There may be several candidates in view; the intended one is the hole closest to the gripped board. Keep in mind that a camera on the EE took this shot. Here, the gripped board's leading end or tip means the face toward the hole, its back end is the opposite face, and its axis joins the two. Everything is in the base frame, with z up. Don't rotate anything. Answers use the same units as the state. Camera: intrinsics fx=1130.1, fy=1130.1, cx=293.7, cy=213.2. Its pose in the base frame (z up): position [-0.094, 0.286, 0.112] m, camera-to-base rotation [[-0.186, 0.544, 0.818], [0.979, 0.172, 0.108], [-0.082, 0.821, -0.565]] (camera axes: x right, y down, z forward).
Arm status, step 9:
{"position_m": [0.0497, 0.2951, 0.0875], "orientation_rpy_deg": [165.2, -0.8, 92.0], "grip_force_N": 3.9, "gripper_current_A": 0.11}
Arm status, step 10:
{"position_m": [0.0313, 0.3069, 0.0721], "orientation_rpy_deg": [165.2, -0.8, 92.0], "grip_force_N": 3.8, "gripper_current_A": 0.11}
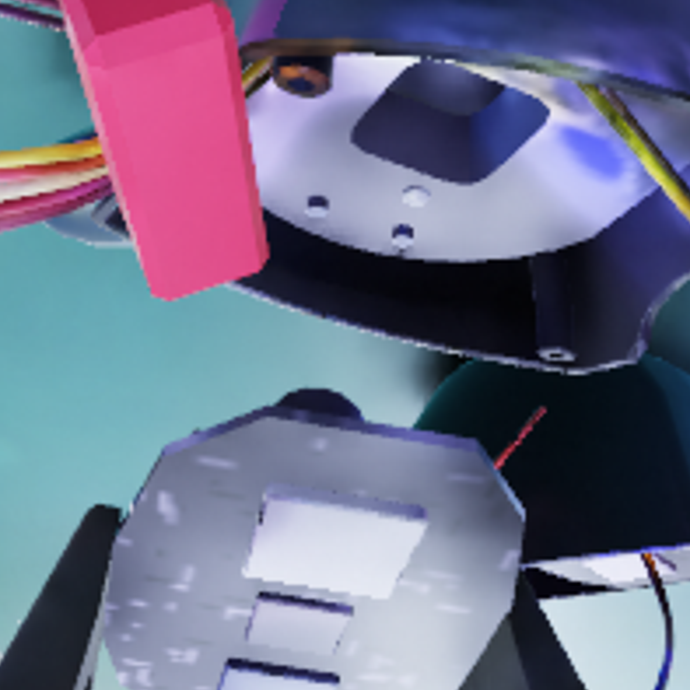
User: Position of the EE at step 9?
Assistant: [0.0497, 0.2951, 0.0875]

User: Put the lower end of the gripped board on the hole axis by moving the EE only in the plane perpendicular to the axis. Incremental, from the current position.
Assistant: [-0.0144, 0.0119, 0.0000]
